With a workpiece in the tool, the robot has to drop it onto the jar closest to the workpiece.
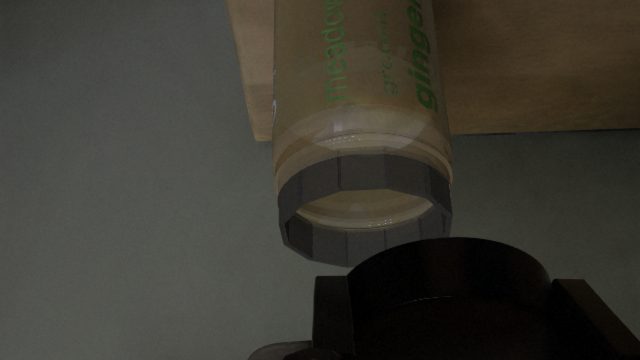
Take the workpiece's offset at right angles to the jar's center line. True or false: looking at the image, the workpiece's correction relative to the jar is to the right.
False
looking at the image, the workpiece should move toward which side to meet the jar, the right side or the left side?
the left side
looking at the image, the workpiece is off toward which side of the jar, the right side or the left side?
the right side
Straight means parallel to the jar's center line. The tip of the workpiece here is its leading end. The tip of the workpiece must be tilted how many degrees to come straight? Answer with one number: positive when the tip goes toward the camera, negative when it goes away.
+9°
